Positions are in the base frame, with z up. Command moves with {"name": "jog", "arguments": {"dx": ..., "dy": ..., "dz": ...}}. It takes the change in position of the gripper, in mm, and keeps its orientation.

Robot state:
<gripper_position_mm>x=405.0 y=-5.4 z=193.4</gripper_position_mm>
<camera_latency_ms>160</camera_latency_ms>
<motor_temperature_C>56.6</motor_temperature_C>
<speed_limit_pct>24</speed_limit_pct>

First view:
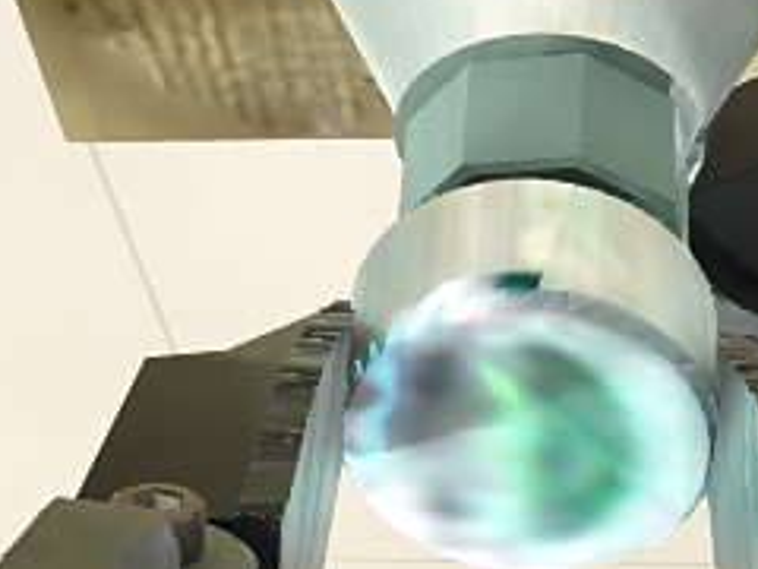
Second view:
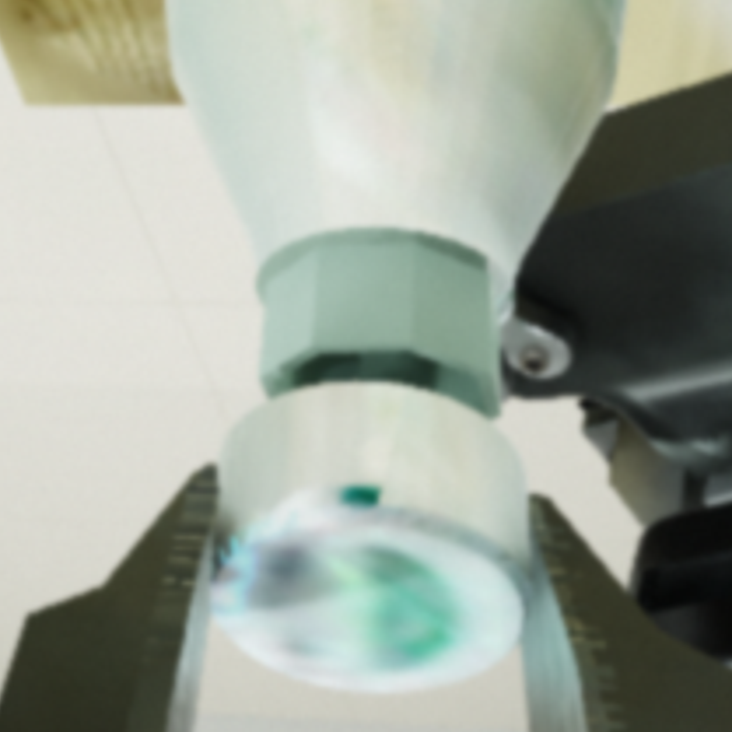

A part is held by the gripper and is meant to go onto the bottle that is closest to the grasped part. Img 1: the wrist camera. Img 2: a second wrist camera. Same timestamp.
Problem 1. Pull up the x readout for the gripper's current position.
405.0

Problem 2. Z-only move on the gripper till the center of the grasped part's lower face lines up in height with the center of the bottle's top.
{"name": "jog", "arguments": {"dx": 0.0, "dy": 0.0, "dz": -9.2}}
